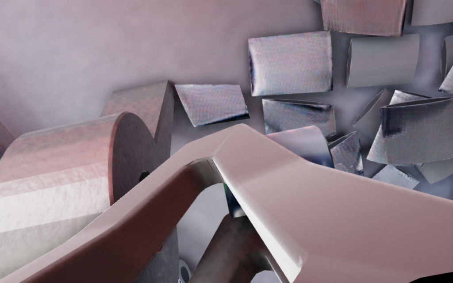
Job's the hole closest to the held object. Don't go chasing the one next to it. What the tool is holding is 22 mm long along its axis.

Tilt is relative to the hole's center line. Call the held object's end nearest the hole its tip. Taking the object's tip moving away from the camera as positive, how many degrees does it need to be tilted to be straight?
4.6°
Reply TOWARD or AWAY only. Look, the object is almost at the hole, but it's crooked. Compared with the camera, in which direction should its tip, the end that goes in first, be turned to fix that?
AWAY
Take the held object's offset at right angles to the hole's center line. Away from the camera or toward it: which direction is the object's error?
Toward the camera.
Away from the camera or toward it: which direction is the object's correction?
Away from the camera.
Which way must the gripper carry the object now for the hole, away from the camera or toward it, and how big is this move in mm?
Away from the camera, 7.7 mm.
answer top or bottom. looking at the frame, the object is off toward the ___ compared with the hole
top
